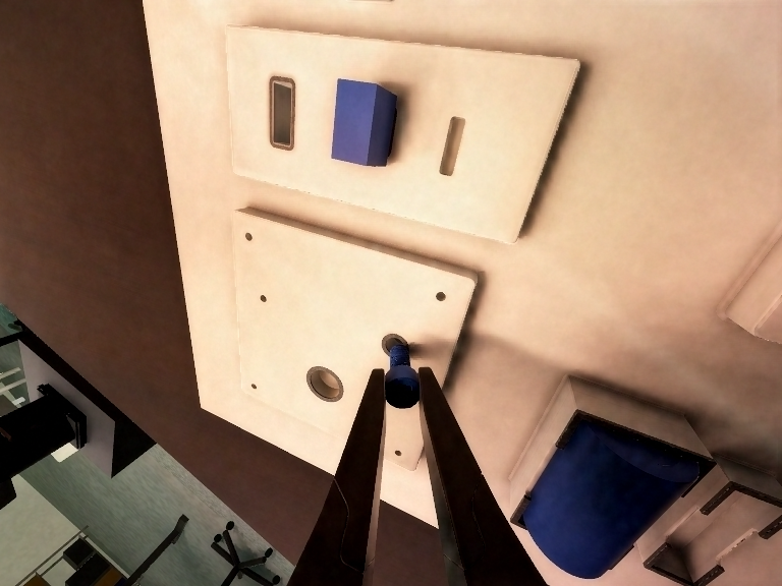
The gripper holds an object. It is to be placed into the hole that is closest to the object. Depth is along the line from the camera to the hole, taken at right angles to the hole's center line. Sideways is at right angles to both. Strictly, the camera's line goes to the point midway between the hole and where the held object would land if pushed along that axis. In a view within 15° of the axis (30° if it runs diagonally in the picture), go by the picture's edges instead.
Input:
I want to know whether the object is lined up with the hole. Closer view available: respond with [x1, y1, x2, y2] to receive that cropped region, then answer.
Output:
[330, 290, 440, 400]
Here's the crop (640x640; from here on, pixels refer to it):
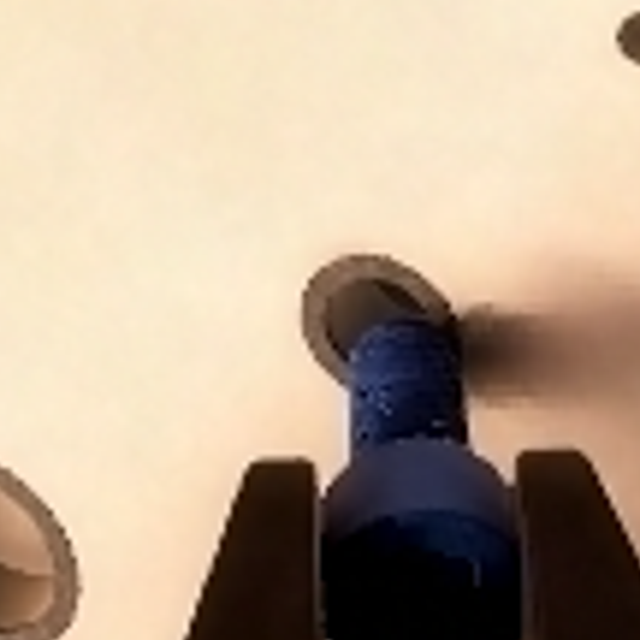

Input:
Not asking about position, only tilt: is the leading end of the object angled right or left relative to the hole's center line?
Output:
Left

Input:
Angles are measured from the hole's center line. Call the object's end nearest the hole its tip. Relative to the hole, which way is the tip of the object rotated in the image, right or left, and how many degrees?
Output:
Left, 17 degrees

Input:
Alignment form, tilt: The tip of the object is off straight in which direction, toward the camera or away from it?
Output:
The tip is off straight by 14° away from the camera.

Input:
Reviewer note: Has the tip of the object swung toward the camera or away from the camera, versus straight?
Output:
The tip has swung 14° away from the camera.

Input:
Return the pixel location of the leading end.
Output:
x=404, y=367

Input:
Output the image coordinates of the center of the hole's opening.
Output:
x=378, y=330

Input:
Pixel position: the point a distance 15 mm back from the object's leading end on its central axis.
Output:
x=414, y=482

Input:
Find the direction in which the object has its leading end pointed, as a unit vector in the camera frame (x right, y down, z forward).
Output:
[-0.02, -0.31, 0.95]

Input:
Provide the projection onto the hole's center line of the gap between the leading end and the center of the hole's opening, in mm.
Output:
2.1

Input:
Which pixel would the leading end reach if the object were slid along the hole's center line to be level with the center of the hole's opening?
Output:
x=413, y=352

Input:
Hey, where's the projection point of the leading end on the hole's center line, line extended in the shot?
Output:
x=369, y=345
